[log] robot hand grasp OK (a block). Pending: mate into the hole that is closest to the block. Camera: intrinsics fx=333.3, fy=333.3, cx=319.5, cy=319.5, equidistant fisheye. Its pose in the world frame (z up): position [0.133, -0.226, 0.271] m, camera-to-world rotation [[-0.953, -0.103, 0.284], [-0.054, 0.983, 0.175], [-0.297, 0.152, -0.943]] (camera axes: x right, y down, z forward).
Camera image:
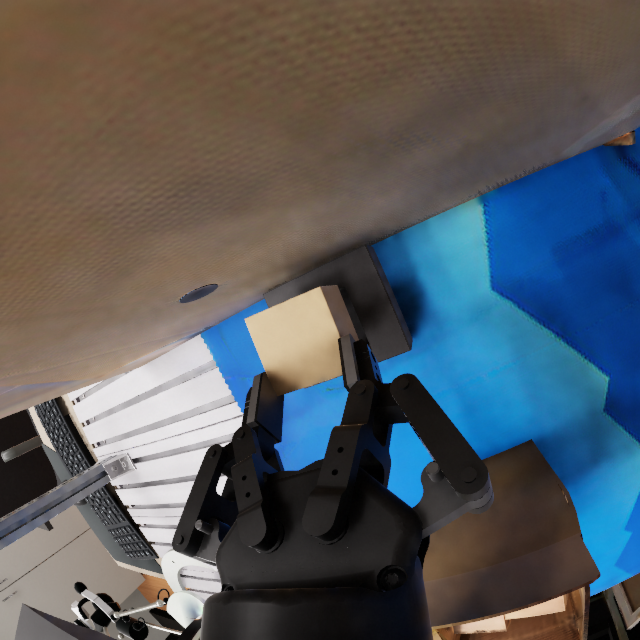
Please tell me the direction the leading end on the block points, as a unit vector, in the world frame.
[0.06, 0.04, -1.00]
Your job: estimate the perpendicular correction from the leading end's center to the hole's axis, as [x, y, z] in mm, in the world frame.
[-1.9, 3.2, 0.0]
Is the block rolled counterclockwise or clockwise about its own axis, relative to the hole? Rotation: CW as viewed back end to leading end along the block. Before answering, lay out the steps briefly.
Across its leading end, its midline runs from (304, 298) to (331, 363)
Matched to the hole, that would run from (303, 298) to (332, 363)
So it's rolled about 2° clockwise
So: Clockwise
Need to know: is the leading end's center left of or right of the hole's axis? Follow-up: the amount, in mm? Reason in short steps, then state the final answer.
Leading end at (318, 331), hole at (328, 330)
Gap along the axis ≈ 19.0 mm
Pushed straight in, it lands at (325, 326)
Its miss has a component of 2.2 px left
Scale that way ≈ 1.3 px/mm
Offset = 2.2 / 1.3 = 1.7 mm
So: 1.7 mm left
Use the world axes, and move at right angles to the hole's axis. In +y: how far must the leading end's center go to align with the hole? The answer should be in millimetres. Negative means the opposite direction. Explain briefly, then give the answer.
Move right ≈ 1.7 mm, along [-1.00, -0.06, 0.00]
Move down in the image ≈ 3.3 mm, along [-0.06, 1.00, 0.00]
y: 1.7 × -0.06 + 3.3 × 1.0 = 3.2 mm
So: 3.2
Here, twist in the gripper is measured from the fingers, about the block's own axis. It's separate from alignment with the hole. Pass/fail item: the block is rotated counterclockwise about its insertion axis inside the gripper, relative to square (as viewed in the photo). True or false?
False
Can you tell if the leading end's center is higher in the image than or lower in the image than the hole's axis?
Higher
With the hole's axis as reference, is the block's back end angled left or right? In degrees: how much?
4° right
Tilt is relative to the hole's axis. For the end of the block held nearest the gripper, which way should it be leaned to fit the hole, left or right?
left
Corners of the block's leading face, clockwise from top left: (274, 311), (337, 284), (363, 352), (300, 374)
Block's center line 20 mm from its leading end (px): (310, 335)
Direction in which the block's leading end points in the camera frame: [0.23, -0.12, 0.97]
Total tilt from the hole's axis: 4°
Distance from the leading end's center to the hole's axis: 3.7 mm
